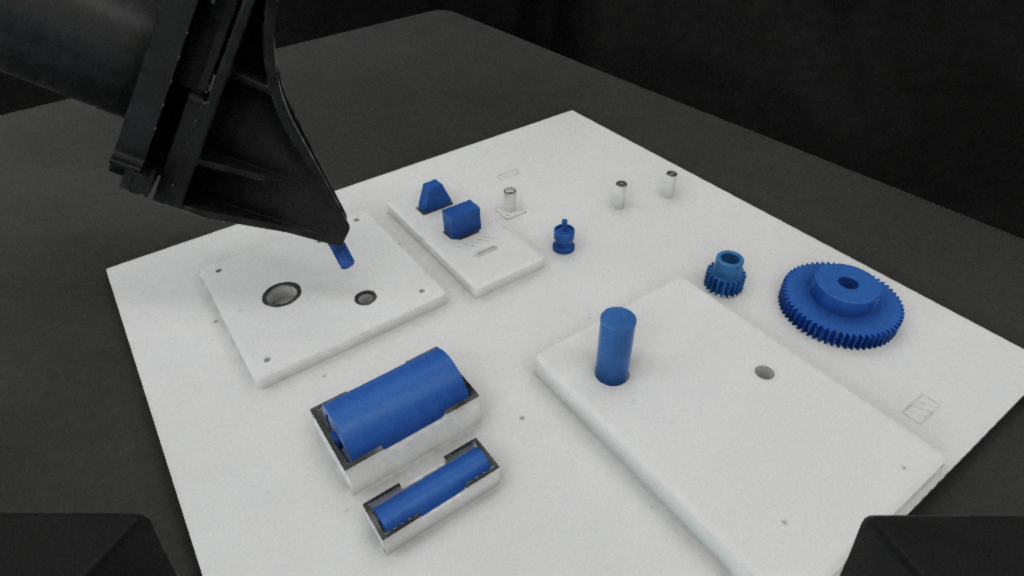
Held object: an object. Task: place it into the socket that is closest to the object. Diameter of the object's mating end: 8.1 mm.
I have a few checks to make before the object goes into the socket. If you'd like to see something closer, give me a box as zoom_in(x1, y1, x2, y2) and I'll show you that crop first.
zoom_in(290, 210, 410, 330)
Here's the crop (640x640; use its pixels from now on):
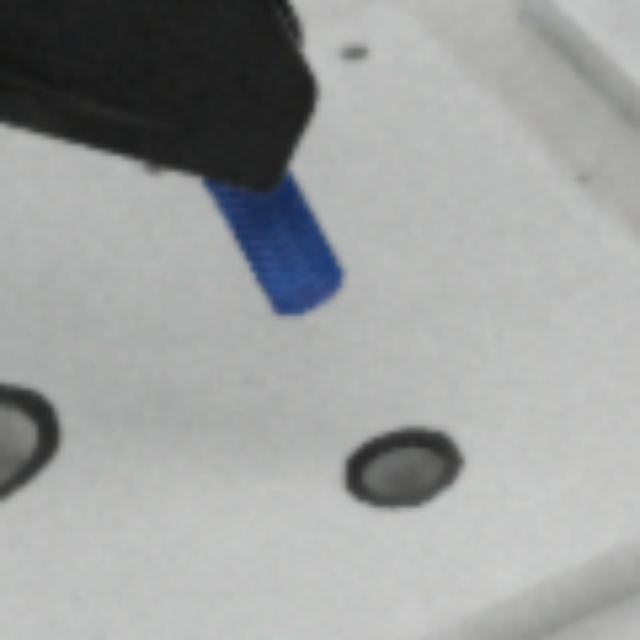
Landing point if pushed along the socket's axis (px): x=357, y=486
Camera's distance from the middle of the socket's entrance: 35.6 cm
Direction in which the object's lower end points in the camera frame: [0.27, 0.79, 0.55]
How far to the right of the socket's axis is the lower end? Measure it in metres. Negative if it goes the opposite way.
-0.005
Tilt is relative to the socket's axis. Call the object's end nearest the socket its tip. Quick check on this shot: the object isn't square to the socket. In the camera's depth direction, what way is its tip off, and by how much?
Toward the camera, 10°
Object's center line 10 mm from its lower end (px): x=267, y=211
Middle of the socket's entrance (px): x=402, y=467
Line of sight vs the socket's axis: 50°
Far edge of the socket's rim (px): x=396, y=442
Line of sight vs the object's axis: 64°
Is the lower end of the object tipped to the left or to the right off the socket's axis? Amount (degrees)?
Right, 12°
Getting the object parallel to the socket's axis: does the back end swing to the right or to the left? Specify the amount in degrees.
Right, 12°
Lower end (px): x=309, y=293
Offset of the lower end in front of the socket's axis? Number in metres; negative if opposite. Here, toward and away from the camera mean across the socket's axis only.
0.001
